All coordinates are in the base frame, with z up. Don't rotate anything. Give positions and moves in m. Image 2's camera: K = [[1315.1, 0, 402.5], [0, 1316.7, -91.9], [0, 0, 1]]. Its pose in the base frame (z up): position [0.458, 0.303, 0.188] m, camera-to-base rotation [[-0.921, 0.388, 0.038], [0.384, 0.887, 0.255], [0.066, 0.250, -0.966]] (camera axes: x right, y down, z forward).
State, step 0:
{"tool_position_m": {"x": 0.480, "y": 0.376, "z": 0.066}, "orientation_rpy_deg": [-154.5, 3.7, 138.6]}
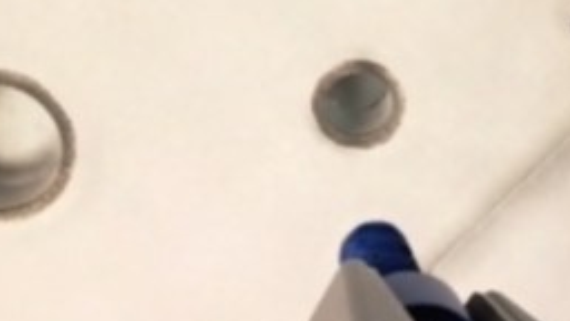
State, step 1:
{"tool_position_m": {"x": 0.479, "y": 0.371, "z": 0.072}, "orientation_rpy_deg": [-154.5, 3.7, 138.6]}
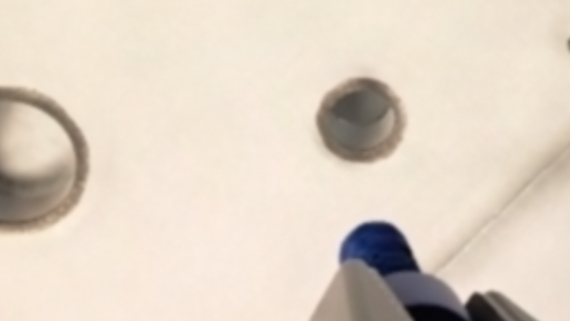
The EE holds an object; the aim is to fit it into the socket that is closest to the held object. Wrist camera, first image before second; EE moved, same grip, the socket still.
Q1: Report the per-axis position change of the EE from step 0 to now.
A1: {"x": -0.001, "y": -0.005, "z": 0.006}

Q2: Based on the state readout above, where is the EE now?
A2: {"x": 0.479, "y": 0.371, "z": 0.072}

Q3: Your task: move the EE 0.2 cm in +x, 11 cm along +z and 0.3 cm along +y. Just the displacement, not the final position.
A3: {"x": 0.002, "y": 0.003, "z": 0.110}
